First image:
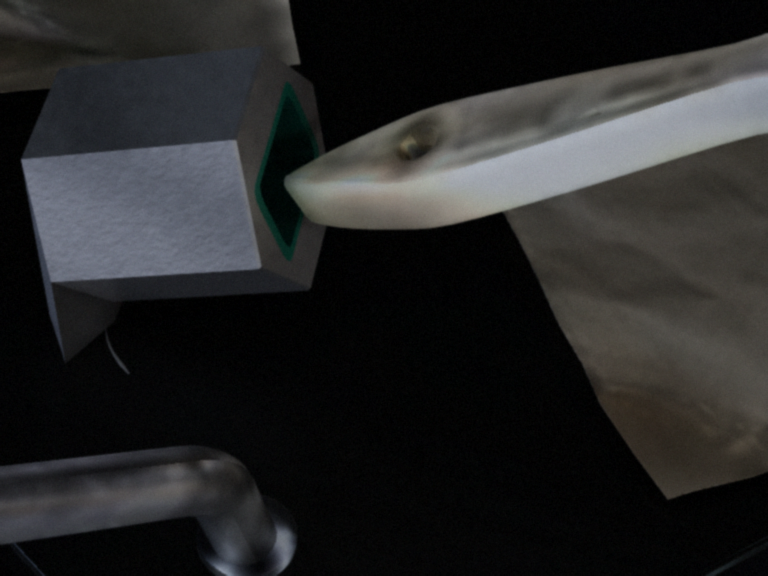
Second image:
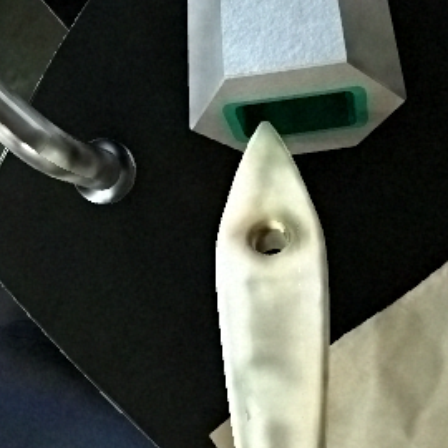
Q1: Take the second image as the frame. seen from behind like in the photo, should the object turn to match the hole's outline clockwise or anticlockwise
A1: anticlockwise
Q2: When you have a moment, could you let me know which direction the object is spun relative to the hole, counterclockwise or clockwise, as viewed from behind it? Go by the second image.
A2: Clockwise
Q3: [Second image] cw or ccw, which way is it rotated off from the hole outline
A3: cw
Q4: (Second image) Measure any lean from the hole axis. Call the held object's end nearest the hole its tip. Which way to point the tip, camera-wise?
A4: Toward the camera.
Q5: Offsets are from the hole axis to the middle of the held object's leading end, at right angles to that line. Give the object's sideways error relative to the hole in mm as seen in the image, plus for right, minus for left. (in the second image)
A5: -7 mm
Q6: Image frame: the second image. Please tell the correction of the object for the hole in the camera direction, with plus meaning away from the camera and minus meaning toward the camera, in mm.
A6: -1 mm
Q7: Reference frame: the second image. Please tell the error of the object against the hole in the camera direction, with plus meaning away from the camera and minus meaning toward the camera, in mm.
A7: +1 mm
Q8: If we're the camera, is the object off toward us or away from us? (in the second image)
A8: away from us
